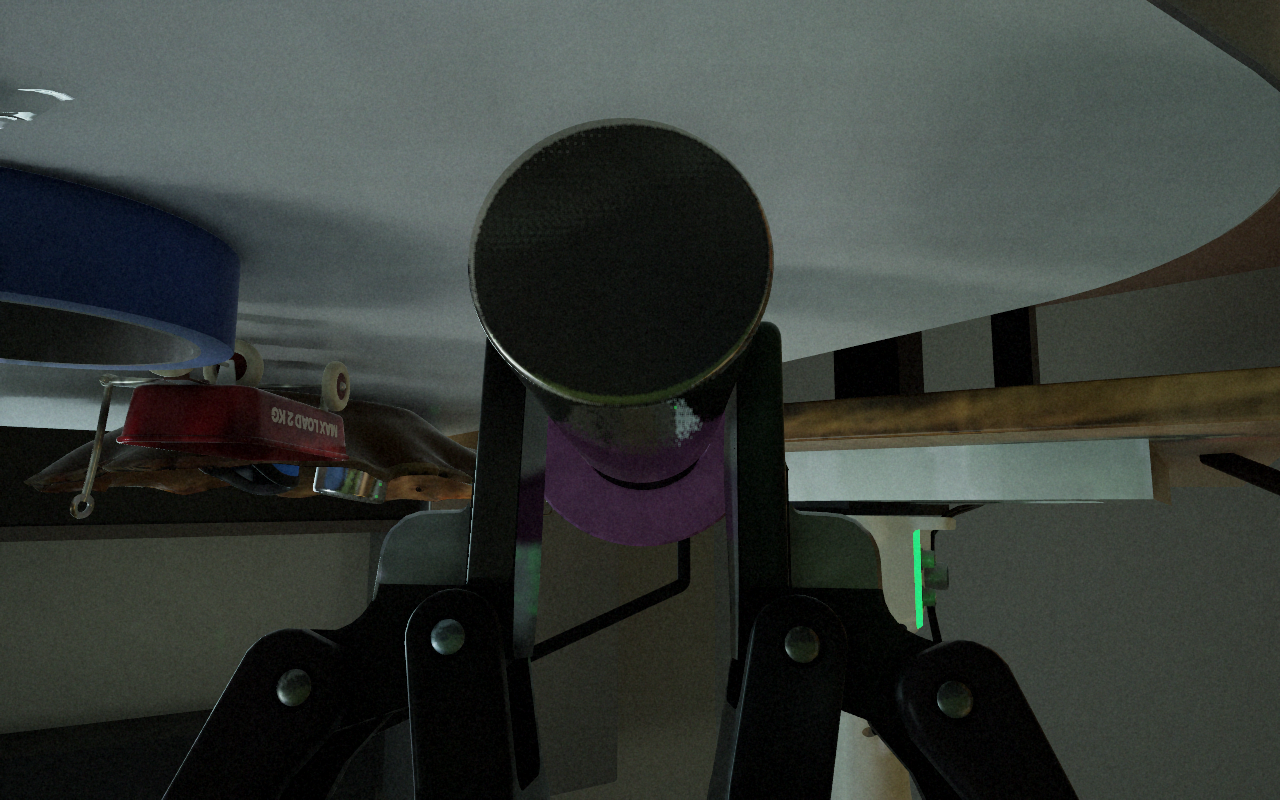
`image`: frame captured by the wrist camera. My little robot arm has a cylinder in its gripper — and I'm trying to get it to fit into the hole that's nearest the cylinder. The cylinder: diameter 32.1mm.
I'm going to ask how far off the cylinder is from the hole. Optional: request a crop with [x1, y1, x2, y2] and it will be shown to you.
[440, 140, 810, 510]
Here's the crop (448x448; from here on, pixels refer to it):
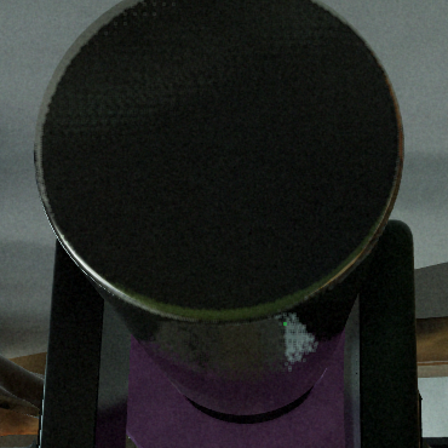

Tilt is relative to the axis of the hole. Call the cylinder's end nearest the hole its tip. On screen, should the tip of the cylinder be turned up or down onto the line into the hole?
up

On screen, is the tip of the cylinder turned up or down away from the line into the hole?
down

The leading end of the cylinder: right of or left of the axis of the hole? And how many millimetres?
0 mm

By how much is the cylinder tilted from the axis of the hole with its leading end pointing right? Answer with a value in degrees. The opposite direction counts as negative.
1

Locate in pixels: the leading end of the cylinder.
(243, 319)

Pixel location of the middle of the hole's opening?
(245, 337)

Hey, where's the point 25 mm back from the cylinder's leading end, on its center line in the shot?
(238, 286)

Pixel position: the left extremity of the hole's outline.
(159, 337)

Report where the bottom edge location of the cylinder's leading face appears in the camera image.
(243, 415)

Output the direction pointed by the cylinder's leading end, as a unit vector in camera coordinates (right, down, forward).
[0.03, 0.19, 0.98]

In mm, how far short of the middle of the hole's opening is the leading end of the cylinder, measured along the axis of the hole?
Hard to tell when looking along the axis: probably 18 to 39 mm. A side view would help.

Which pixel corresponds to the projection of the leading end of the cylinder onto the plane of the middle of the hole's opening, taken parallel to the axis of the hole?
(244, 340)
